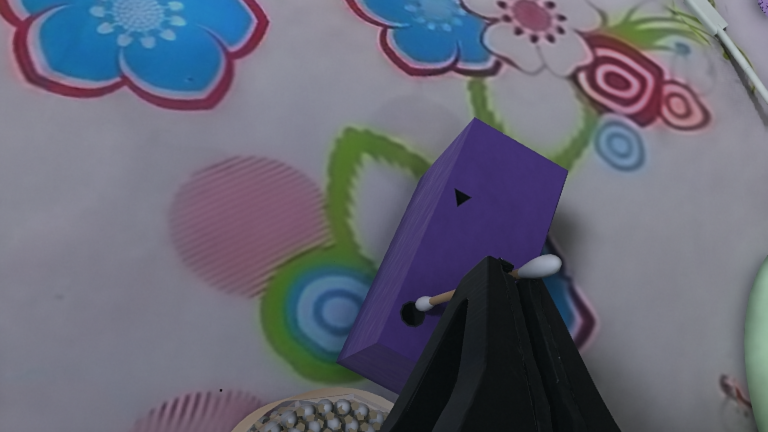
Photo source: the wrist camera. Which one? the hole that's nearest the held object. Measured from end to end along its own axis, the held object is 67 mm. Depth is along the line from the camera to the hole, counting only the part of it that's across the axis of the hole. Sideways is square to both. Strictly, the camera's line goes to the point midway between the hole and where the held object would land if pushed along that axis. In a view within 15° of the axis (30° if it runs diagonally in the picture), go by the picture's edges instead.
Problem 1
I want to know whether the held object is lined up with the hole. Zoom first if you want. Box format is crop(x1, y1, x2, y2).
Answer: crop(370, 250, 470, 350)
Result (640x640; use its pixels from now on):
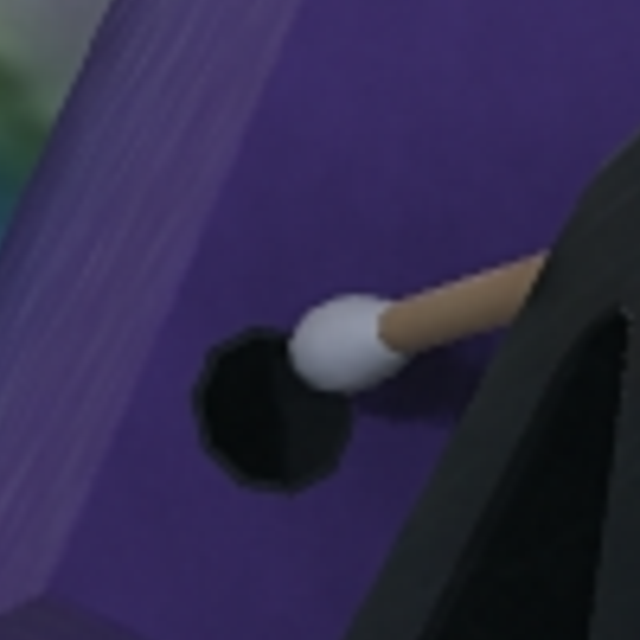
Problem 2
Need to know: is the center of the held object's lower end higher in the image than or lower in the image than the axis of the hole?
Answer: higher
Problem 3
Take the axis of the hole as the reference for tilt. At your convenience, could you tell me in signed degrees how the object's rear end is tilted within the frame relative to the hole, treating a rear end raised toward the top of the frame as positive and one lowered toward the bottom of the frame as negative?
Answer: -5°
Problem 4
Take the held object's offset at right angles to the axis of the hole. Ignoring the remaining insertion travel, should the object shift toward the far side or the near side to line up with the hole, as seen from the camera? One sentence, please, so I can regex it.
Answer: It should shift toward the near side.
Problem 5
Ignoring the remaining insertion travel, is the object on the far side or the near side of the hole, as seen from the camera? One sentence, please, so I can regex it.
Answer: It is on the far side.
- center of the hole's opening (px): (273, 410)
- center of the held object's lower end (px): (315, 355)
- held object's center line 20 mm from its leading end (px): (504, 297)
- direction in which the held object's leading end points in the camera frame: [-0.32, 0.25, 0.91]
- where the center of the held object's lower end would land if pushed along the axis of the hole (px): (297, 365)
